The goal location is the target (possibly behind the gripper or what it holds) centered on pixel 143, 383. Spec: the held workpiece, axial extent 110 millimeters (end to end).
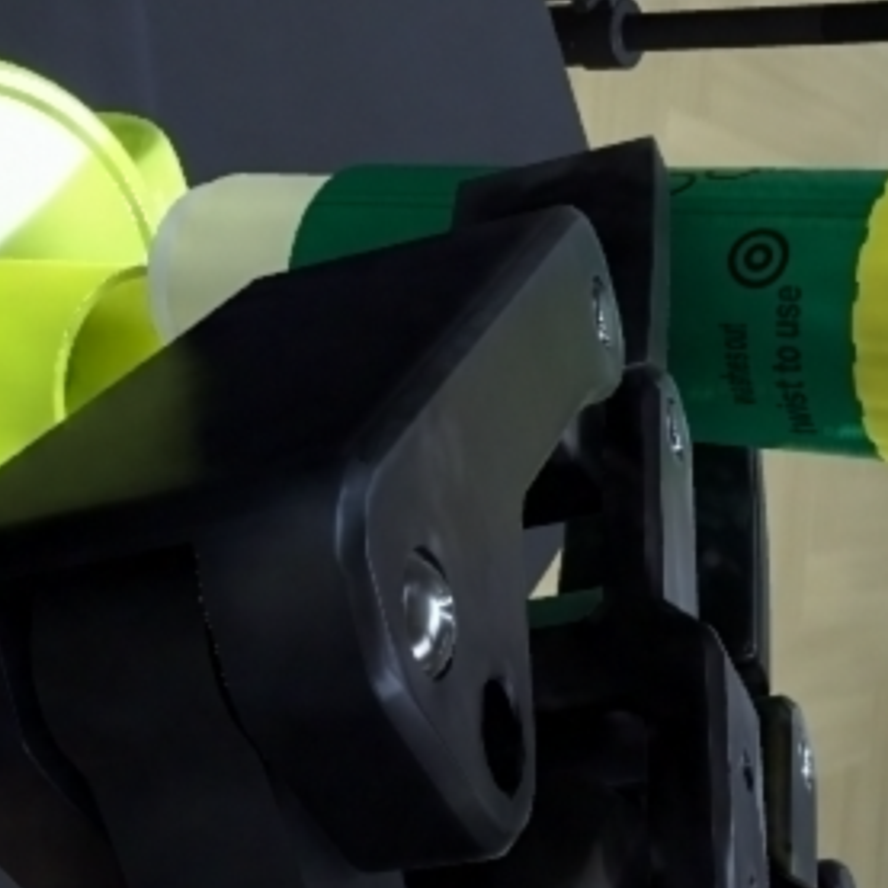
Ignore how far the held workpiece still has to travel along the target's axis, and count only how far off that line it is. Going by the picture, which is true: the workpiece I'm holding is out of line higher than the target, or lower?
higher

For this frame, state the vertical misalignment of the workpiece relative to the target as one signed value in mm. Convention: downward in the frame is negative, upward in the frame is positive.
+14 mm

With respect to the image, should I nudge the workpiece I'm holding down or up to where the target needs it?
down

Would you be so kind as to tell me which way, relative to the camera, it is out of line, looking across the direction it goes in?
Away from the camera
